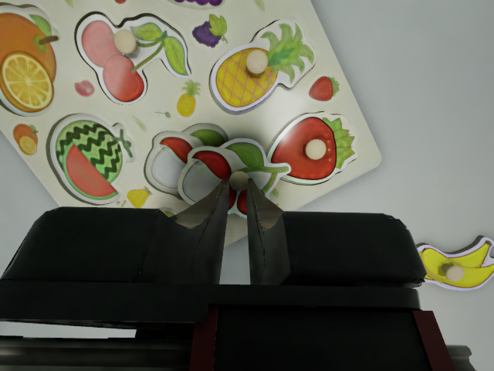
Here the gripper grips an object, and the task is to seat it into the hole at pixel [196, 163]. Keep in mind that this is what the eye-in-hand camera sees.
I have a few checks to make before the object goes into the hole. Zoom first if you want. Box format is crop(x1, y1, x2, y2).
crop(80, 10, 380, 310)
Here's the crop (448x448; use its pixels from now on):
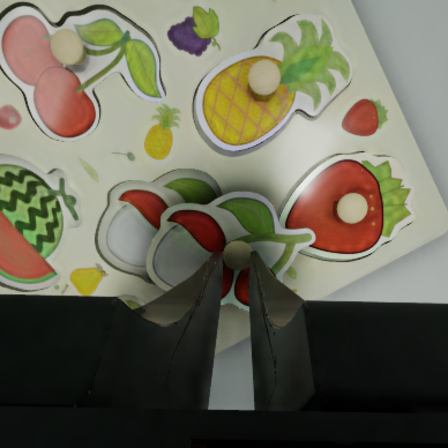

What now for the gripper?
Shift the object 26.4 mm left and 9.0 mm up in the image. Then guide it straight in.
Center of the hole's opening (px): (173, 229)
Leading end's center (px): (229, 250)
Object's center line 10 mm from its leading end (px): (227, 254)
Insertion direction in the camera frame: [0.02, -0.22, 0.98]
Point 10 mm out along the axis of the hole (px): (168, 232)
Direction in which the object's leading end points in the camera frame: [0.00, -0.21, 0.98]
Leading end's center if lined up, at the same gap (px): (171, 230)
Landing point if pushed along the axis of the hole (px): (229, 248)
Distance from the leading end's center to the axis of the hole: 27.9 mm
